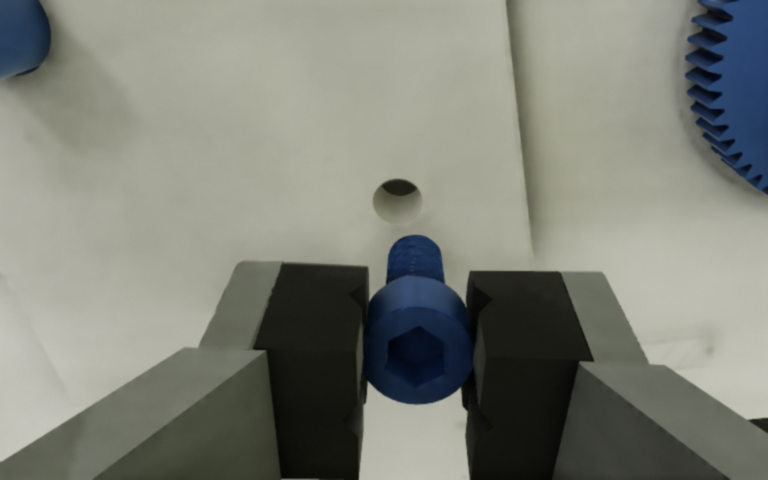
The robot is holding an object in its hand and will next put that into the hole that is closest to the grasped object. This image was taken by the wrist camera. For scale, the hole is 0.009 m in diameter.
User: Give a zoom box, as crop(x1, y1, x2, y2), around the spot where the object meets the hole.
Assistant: crop(270, 30, 610, 370)
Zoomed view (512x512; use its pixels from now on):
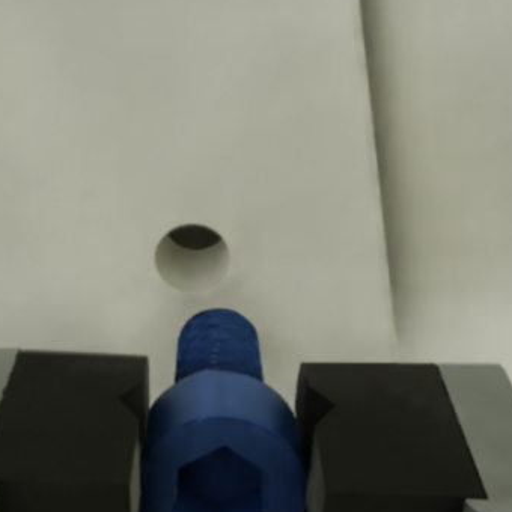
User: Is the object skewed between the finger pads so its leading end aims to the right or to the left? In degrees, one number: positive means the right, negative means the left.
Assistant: 0
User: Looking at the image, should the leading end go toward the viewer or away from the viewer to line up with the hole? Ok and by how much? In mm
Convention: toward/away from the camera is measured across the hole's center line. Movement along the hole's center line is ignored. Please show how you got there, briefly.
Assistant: Leading end at (218, 343), hole at (192, 259)
Gap along the axis ≈ 21.0 mm
Pushed straight in, it lands at (219, 259)
Its miss has a component of 2.0 px toward the viewer
Scale that way ≈ 7.55 px/mm
Offset = 2.0 / 7.55 = 0.3 mm
Answer: 0.3 mm away
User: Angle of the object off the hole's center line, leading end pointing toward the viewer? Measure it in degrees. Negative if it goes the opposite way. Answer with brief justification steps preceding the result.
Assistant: If it were straight, the object would be seen about 29° from end-on
It's seen about 23° from end-on
Its back end leans 29 - 23 = 6° toward the viewer, so its leading end points away from the viewer
Answer: -6
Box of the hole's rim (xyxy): [155, 225, 229, 293]
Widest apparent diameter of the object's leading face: 81 px
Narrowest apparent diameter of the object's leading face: 73 px
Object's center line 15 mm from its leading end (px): (219, 411)
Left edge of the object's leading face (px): (177, 341)
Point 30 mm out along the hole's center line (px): (181, 391)
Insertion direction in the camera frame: [0.05, -0.46, 0.89]
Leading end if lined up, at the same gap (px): (185, 343)
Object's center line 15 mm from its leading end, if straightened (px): (216, 427)
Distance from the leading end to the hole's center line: 3.3 mm
